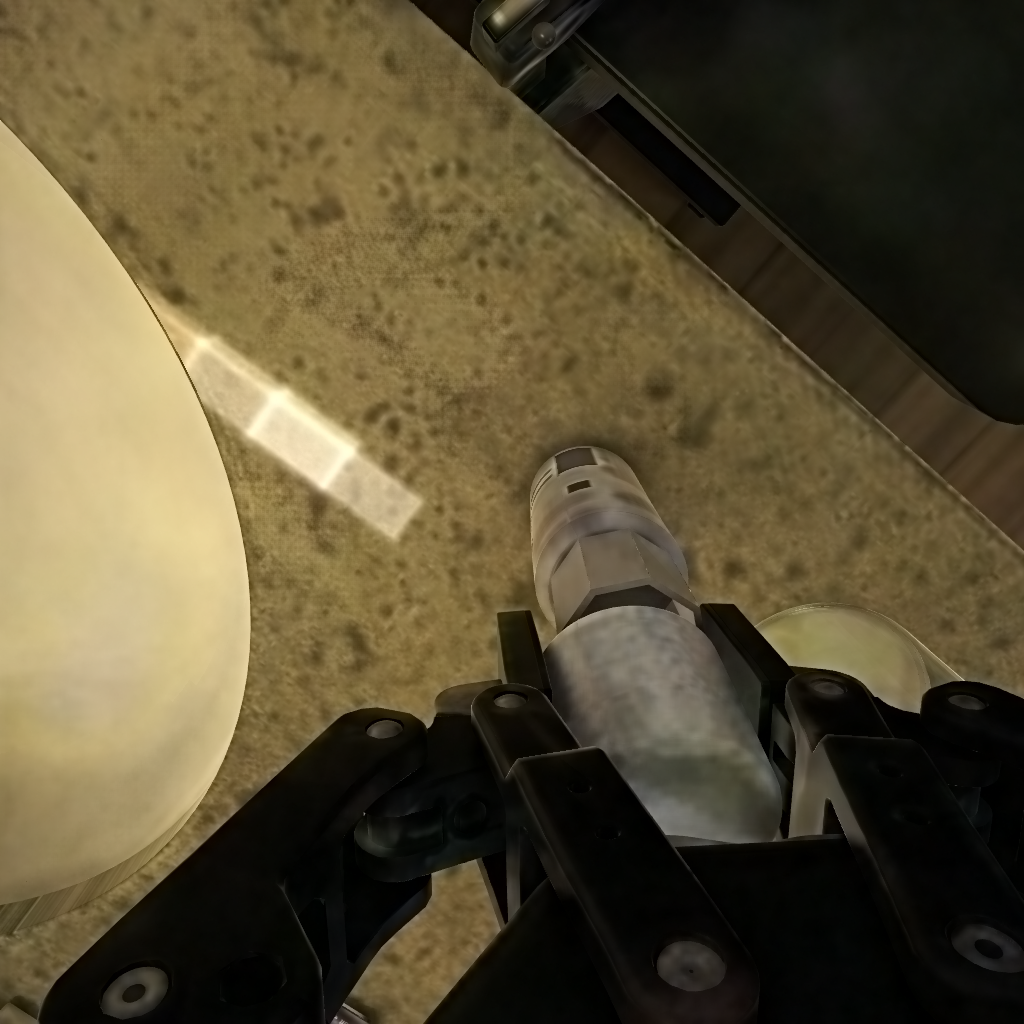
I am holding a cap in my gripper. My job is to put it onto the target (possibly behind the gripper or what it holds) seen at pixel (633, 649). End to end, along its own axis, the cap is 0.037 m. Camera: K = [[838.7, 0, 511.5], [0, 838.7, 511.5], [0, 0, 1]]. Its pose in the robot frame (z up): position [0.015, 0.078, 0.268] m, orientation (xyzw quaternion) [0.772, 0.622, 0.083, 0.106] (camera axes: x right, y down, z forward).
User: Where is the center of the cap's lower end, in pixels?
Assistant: [625, 678]
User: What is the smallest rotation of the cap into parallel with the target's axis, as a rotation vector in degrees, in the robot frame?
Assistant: [1, -11, 0]
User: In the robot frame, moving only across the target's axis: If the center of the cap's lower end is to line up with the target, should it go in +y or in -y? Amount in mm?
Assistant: 2.9 mm +y
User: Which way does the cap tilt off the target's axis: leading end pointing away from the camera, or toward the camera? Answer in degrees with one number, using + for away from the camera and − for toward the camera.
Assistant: -11
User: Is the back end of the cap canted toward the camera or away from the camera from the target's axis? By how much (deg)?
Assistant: 11° away
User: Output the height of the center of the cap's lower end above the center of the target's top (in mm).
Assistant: 6.0
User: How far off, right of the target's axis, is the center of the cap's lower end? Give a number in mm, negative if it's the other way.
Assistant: -3.1
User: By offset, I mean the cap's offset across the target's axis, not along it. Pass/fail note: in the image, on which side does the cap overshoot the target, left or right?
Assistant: Left
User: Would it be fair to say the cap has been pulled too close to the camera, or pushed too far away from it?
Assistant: pushed
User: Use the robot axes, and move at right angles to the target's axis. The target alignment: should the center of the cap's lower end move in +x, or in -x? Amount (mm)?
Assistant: 2.6 mm -x
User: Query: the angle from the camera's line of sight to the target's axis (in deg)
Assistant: 26
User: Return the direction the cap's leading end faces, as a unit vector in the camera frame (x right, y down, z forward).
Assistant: [-0.06, -0.44, 0.90]
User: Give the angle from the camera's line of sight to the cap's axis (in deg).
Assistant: 39
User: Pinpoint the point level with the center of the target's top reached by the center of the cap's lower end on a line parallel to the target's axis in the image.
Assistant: [621, 663]
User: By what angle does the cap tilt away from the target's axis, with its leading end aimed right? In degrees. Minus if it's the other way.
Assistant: 0
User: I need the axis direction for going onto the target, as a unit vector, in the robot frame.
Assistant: [0.00, 0.00, -1.00]
